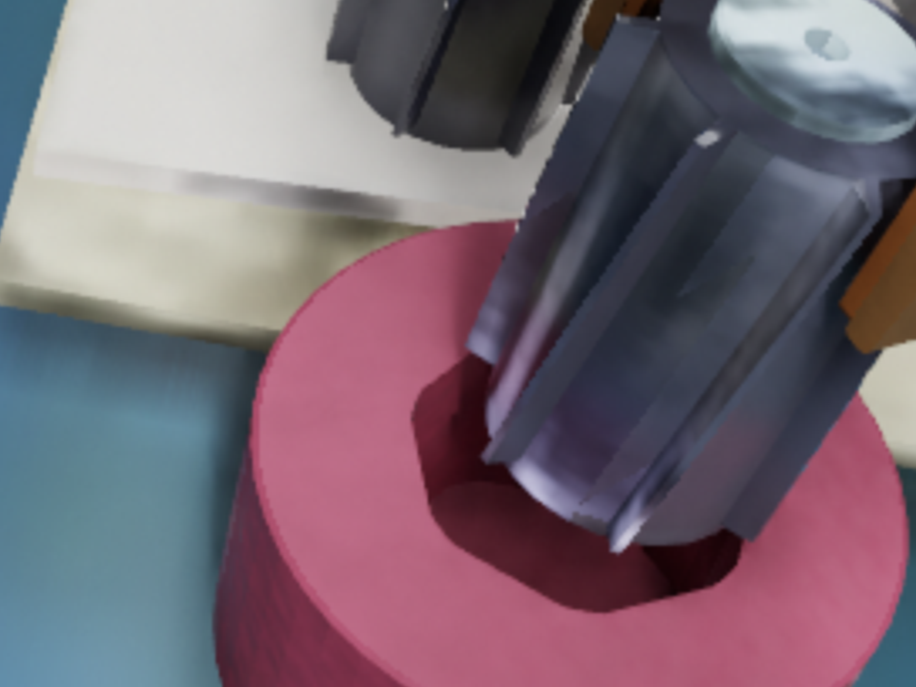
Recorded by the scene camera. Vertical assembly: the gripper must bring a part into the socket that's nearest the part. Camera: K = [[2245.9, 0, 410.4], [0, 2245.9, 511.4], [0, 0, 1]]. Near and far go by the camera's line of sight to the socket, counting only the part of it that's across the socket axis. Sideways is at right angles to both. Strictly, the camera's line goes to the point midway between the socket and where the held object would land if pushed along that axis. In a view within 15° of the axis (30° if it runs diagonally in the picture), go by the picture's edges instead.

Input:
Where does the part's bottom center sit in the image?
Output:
[619, 434]
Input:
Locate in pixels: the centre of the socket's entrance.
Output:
[586, 463]
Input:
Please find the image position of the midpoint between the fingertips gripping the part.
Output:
[756, 174]
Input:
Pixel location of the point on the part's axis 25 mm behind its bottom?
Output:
[685, 310]
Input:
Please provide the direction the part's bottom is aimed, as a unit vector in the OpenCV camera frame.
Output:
[-0.28, 0.63, 0.72]
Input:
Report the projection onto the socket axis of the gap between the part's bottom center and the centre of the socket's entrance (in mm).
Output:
2.5
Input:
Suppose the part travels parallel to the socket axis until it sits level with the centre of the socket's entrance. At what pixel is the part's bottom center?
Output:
[614, 445]
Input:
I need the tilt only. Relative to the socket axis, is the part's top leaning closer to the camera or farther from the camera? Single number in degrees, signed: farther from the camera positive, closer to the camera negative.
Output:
6
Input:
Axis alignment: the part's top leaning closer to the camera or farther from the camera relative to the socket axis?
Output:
farther
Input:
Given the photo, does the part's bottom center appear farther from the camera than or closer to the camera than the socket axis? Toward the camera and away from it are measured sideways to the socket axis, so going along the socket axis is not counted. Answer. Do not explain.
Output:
farther
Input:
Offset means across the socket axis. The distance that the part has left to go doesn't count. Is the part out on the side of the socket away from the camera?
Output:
Yes
